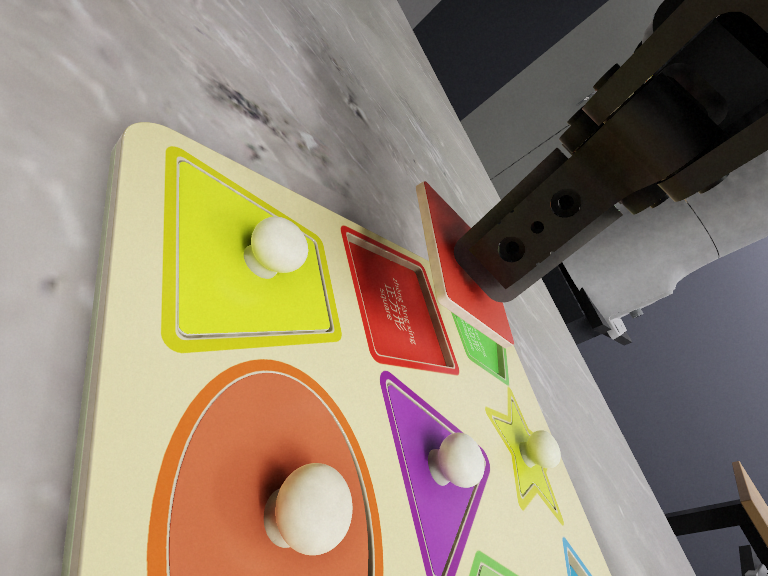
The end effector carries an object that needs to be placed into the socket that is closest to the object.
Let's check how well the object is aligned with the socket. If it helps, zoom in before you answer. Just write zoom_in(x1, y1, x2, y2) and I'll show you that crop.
zoom_in(310, 140, 580, 410)
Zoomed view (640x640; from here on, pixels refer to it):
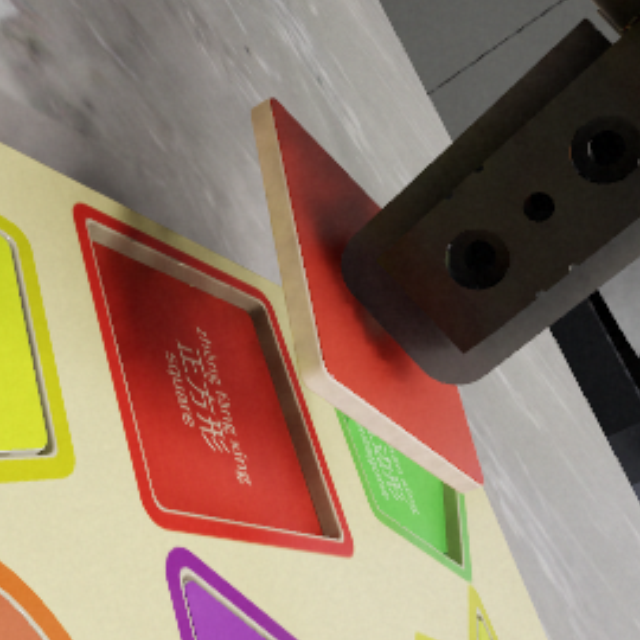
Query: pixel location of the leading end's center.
(358, 305)
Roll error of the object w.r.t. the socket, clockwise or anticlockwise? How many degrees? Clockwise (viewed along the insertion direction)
Clockwise, 9 degrees
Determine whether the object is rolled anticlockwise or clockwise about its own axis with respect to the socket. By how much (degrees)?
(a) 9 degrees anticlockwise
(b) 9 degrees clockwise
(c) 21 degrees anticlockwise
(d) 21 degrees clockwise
b
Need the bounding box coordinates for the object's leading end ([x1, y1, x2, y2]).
[247, 104, 464, 497]
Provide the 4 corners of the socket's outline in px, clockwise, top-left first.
(85, 217), (263, 302), (344, 541), (157, 507)
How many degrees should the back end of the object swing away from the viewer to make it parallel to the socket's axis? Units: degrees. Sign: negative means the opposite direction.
0
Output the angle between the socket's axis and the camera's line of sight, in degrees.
62 degrees
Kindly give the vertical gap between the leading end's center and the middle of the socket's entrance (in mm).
24 mm
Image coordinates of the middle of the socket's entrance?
(220, 385)
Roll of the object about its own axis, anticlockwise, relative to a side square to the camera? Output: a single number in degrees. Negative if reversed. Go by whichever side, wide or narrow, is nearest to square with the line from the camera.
-36
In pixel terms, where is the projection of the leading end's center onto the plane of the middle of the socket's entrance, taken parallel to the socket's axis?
(220, 389)
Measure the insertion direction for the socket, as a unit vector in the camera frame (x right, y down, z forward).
[-0.74, 0.48, 0.48]
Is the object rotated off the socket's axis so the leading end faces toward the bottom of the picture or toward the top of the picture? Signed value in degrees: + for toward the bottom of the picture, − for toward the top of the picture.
-5
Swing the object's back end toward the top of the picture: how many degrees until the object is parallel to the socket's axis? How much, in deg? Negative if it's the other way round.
5
